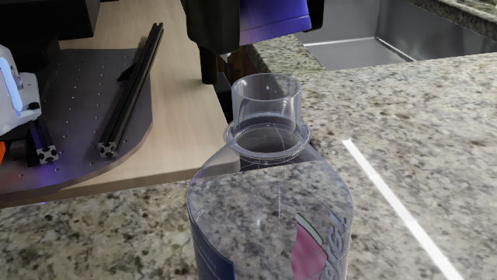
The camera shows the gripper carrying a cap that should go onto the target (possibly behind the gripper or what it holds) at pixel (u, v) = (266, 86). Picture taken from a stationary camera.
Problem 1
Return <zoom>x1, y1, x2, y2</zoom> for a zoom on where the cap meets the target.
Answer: <zoom>170, 0, 320, 150</zoom>
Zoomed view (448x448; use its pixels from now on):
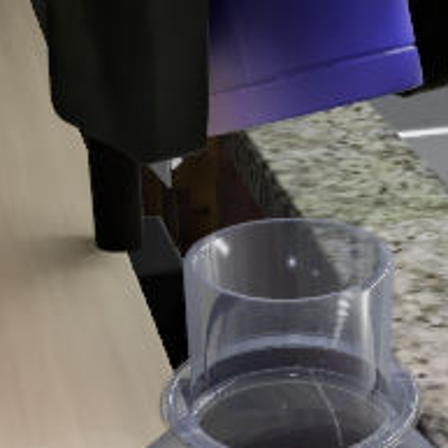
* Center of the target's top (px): x=288, y=258
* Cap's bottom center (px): x=288, y=115
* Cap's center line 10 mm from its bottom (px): x=269, y=25
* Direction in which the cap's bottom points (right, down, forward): [0.22, 0.95, 0.24]
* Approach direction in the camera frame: [0.03, 0.85, 0.52]
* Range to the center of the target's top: 15.4 cm
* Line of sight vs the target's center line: 65.7 degrees
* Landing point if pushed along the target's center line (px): x=289, y=257
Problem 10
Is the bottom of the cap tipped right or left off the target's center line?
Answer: Right
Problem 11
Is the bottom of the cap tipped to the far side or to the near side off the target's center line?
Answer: Near side
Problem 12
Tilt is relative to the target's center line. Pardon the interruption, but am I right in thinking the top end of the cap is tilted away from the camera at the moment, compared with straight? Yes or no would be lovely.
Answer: Yes
